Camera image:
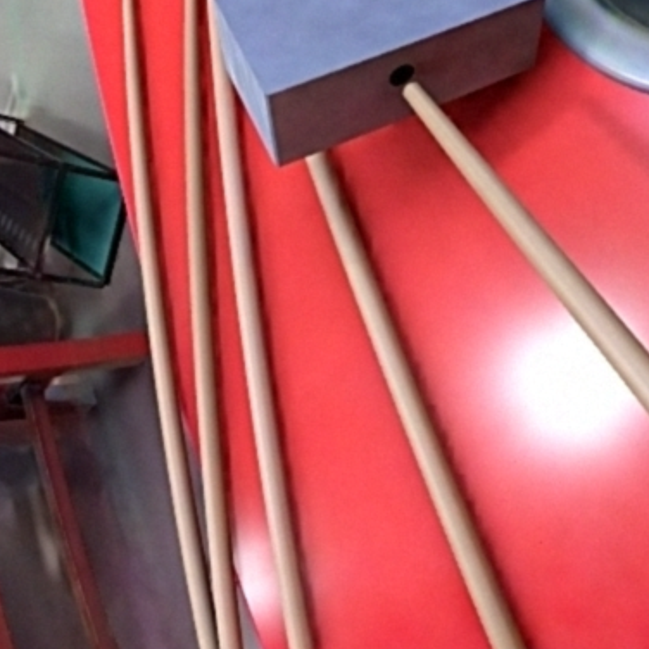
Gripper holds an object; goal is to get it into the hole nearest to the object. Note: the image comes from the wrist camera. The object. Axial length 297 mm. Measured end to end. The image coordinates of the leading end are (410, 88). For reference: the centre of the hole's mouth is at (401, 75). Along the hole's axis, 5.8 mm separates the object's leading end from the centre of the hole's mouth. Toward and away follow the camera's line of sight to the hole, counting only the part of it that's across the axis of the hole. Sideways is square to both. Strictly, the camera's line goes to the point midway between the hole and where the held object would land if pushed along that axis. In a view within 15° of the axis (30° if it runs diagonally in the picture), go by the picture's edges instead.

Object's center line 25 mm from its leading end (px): (468, 161)
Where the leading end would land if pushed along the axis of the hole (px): (398, 71)
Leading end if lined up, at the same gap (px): (413, 92)
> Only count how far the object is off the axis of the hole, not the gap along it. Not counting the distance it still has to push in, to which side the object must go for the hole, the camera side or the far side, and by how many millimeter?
To the far side, 2.0 mm.
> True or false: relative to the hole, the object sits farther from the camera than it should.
False
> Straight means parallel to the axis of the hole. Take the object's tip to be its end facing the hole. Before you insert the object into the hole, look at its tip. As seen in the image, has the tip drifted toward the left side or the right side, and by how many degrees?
The left side, 3 degrees
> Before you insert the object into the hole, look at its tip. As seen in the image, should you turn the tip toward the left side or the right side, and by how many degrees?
The right side, 3 degrees
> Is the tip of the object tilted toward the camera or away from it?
away
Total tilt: 6 degrees
